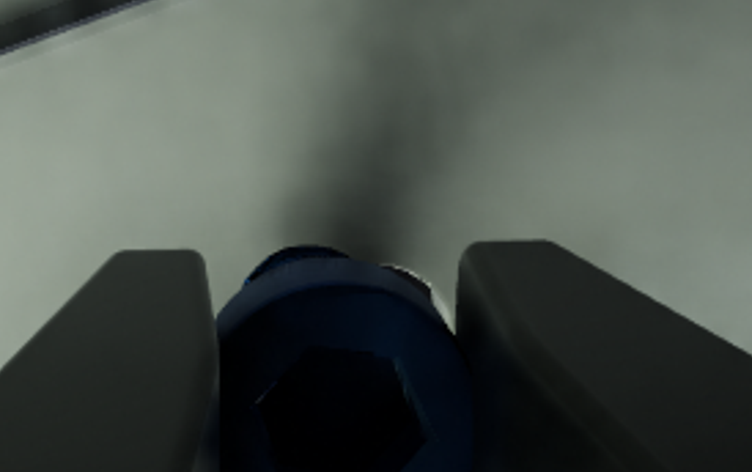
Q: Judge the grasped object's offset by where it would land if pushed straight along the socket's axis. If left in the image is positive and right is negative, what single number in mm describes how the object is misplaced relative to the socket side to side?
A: +4 mm
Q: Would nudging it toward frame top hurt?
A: Yes
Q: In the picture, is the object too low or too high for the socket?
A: It's too high in the picture.
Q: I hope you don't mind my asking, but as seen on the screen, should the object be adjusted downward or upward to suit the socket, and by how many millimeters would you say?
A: Downward, 2 mm
